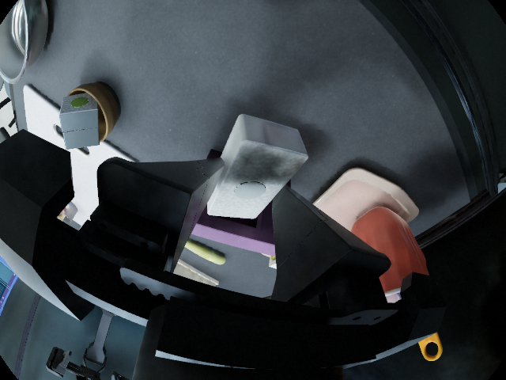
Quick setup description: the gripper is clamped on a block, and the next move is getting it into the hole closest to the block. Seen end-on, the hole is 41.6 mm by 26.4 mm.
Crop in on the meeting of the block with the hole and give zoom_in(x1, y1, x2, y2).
zoom_in(120, 40, 320, 240)
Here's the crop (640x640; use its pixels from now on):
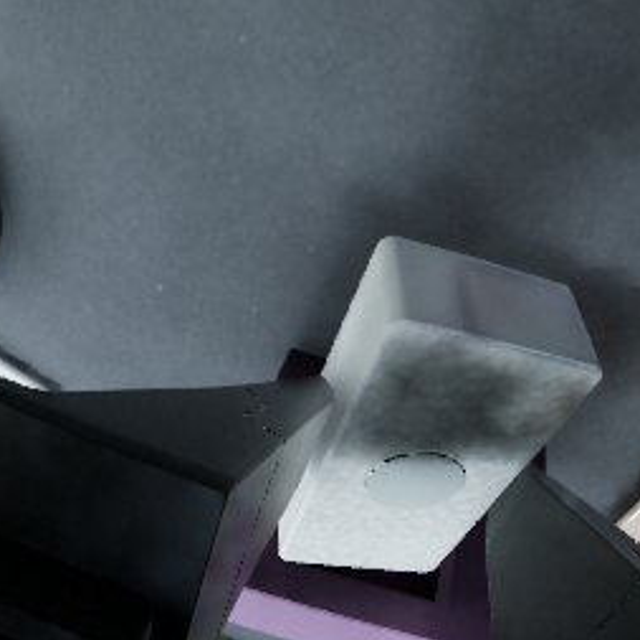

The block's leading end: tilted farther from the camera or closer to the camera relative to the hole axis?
Farther

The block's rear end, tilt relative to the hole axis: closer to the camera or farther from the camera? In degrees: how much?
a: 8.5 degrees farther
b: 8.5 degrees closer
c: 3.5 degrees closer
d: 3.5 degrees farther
c

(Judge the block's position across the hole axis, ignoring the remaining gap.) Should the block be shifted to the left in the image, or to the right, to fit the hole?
It should be shifted to the right.

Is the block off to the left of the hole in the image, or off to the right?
It's off to the left.

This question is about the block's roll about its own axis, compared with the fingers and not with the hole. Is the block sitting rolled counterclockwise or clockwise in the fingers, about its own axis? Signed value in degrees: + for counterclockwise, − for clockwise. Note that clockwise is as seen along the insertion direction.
16.6

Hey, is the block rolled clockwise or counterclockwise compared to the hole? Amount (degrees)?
Counterclockwise, 16.8 degrees

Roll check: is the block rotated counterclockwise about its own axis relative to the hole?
Yes

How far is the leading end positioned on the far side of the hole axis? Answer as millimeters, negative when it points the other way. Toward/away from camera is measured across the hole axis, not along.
-8.3

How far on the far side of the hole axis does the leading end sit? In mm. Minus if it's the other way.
-8.3

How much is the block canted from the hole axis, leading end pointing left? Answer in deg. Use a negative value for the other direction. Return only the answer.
7.4

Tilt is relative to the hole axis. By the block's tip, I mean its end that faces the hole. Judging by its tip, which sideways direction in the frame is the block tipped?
Left

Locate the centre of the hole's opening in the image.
(375, 539)

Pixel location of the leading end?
(353, 527)

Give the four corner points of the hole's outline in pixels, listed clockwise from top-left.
(308, 478), (458, 523), (448, 605), (282, 558)

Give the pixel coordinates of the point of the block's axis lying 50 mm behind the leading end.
(442, 384)

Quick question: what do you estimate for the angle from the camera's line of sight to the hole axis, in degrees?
37.9 degrees

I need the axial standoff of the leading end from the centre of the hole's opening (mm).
12.1 mm

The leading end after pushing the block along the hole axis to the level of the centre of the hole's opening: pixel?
(344, 557)
